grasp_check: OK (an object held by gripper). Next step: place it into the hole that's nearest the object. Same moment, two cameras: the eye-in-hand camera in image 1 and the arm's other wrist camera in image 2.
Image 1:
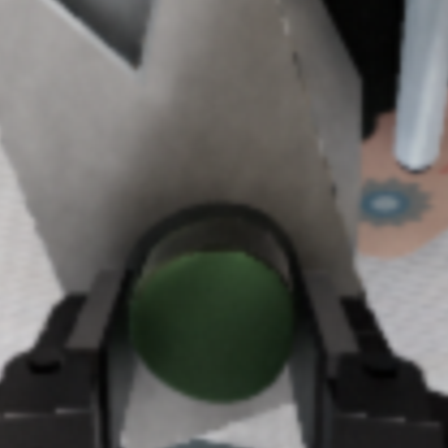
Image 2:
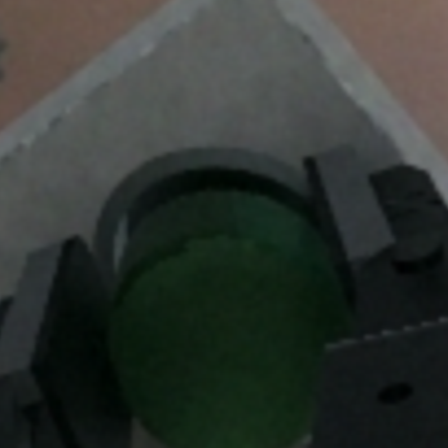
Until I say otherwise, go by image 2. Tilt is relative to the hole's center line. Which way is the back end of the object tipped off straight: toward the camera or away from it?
The back end is tipped toward the camera.

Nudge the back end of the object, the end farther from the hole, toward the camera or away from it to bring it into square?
Away from it

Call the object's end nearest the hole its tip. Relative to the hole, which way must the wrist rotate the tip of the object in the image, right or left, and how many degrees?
Right, 4 degrees

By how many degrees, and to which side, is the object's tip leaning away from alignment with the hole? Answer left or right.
4 degrees, left

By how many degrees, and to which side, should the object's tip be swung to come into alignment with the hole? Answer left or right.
4 degrees, right

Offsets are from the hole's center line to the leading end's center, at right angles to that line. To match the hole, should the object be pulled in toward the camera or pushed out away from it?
Pulled in

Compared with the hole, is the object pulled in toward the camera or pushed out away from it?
Pushed out
